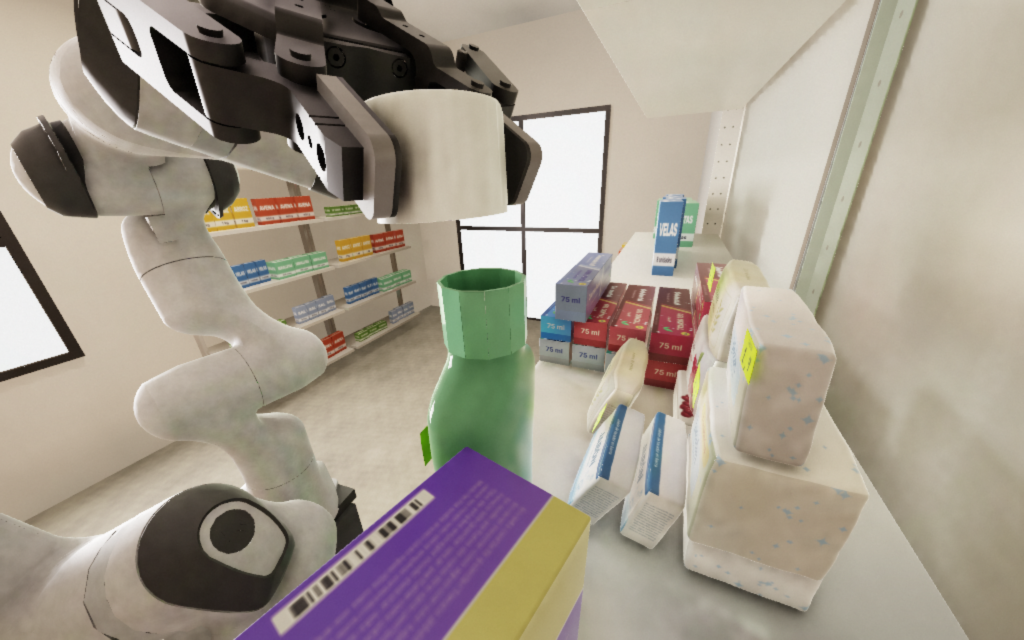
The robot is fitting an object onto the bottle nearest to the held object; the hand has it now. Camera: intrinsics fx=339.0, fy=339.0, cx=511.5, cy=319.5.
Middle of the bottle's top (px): (481, 278)
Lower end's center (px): (445, 216)
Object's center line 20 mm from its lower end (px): (436, 150)
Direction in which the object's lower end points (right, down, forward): [0.06, 0.93, 0.36]
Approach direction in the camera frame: [0.04, 0.92, 0.38]
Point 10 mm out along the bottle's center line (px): (479, 254)
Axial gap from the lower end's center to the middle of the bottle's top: 27.4 mm
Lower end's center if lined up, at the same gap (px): (476, 210)
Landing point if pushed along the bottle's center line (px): (453, 294)

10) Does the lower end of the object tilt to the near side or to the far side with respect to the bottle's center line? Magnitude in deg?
1° to the near side

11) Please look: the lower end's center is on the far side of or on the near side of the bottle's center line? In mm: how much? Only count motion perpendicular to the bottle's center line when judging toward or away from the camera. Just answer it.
19.2 mm to the near side

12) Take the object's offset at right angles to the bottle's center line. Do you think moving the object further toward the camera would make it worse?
Yes
